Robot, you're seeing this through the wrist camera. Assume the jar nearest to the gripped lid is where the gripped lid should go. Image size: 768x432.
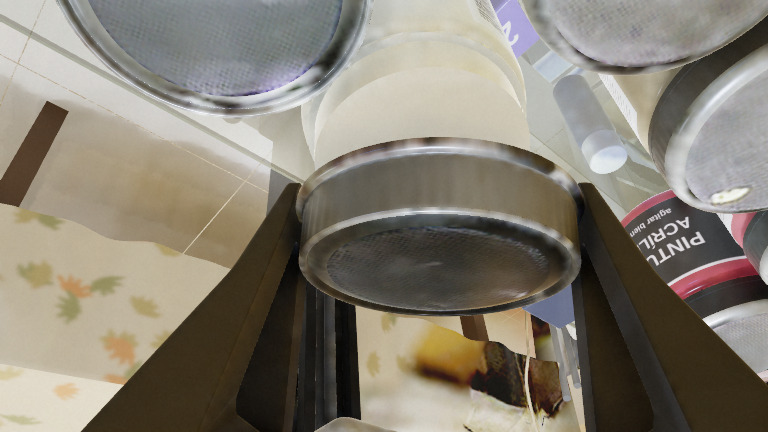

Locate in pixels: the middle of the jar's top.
[422, 162]

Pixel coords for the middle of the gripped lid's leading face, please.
[436, 218]

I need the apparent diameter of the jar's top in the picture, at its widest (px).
218 px

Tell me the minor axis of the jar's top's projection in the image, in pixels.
164 px

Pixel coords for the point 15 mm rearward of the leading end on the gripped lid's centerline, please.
[436, 273]

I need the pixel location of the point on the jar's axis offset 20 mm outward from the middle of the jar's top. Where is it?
[432, 212]

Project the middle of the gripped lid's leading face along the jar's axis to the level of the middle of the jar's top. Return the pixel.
[424, 159]

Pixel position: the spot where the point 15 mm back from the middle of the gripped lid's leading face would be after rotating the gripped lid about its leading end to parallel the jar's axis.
[445, 264]

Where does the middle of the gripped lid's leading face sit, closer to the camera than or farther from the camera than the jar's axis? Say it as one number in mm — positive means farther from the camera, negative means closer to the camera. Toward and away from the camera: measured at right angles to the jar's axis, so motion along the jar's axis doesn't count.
-1

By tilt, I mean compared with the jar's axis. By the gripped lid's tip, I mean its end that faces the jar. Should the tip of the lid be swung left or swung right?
It should be swung left.

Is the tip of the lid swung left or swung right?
It's swung right.

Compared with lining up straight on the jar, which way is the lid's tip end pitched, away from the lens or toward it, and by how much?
Toward the lens, 15°

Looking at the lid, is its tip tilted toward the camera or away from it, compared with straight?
toward
